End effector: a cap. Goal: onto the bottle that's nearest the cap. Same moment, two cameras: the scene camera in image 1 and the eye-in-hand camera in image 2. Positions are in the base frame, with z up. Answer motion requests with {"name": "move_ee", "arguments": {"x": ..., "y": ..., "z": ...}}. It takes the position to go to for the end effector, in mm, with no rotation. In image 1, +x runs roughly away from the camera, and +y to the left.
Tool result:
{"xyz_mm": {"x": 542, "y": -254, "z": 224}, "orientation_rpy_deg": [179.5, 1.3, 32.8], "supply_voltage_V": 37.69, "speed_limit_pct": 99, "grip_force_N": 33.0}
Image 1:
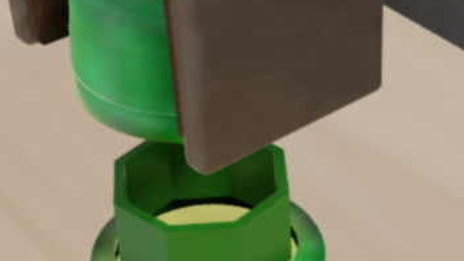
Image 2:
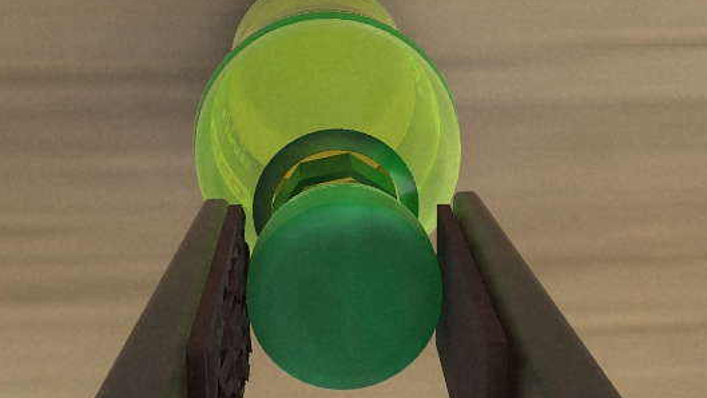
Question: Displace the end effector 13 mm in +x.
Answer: {"name": "move_ee", "arguments": {"x": 555, "y": -254, "z": 224}}
